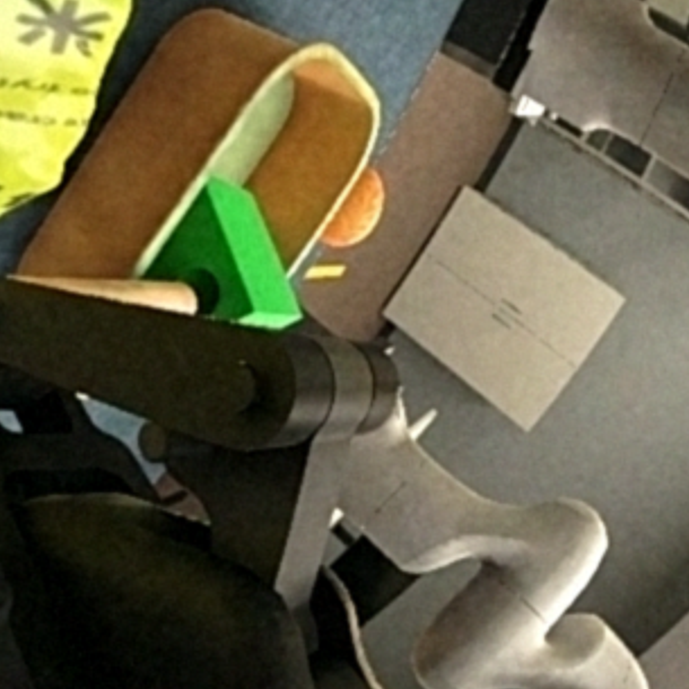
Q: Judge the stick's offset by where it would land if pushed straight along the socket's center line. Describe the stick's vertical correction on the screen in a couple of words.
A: Move it up

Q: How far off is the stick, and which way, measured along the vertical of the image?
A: 3.7 mm toward the bottom

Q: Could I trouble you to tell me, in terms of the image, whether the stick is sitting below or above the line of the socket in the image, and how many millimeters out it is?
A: Below, 3.7 mm

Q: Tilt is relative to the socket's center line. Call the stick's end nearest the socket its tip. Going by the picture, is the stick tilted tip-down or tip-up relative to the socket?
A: tip-up

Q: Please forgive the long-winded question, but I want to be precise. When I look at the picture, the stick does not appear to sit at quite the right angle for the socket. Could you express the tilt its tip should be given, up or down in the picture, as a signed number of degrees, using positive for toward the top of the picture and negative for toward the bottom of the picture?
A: -5°
